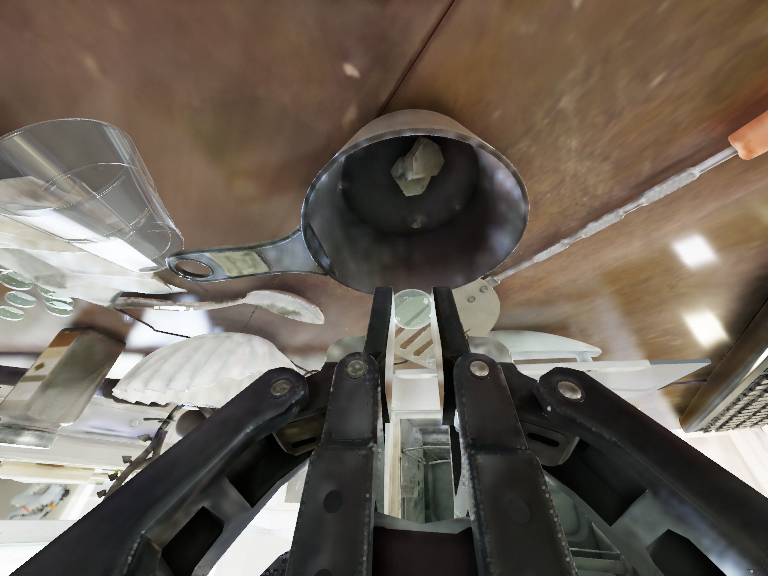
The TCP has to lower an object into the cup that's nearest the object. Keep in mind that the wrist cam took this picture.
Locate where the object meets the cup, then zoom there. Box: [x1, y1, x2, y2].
[150, 60, 610, 520]
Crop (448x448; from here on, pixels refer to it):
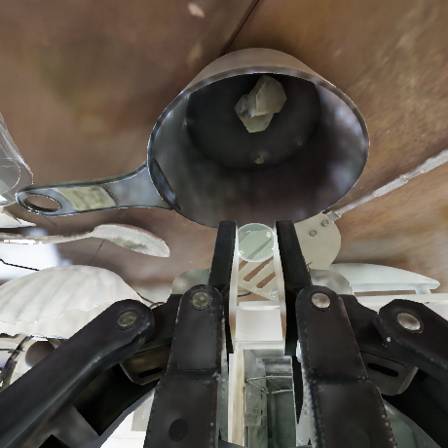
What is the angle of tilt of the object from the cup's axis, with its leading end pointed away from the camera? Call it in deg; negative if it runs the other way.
15
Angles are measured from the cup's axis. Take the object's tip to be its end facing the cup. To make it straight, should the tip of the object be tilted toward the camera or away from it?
The tip should be tilted 15° toward the camera.
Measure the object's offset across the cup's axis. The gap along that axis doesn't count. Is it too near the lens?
No
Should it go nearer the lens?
Yes
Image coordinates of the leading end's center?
(254, 237)
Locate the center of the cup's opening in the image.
(254, 175)
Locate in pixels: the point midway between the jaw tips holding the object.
(254, 238)
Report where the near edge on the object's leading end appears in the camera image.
(254, 220)
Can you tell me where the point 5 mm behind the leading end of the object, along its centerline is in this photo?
(255, 245)
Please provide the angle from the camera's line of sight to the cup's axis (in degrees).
44 degrees
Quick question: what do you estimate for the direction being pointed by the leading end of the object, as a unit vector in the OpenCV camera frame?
[0.06, -0.62, 0.78]
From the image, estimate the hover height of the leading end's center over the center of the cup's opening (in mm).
20 mm
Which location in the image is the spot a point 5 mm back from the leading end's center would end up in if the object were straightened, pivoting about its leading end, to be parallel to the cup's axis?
(254, 247)
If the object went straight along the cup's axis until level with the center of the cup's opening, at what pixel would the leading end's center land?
(254, 201)
